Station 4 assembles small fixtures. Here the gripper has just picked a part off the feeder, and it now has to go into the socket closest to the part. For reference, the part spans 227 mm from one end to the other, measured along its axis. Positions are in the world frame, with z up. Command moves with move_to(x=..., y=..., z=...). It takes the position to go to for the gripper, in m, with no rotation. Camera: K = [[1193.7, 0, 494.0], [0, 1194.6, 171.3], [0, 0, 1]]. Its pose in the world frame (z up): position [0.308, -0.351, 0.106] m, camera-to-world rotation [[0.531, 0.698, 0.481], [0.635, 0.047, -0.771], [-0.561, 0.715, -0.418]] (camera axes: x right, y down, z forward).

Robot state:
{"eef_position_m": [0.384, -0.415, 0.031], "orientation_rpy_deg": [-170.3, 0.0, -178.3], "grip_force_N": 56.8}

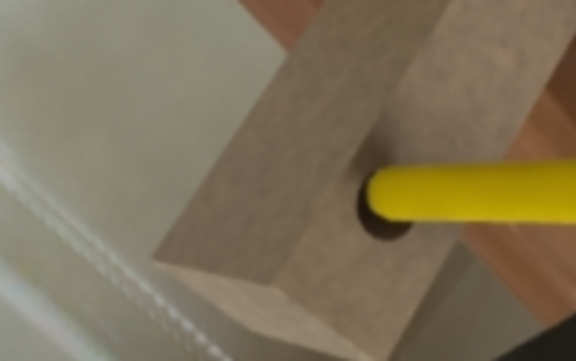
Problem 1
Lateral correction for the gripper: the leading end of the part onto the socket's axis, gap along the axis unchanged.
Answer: move_to(x=0.387, y=-0.415, z=0.031)

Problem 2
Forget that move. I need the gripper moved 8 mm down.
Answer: move_to(x=0.384, y=-0.415, z=0.023)
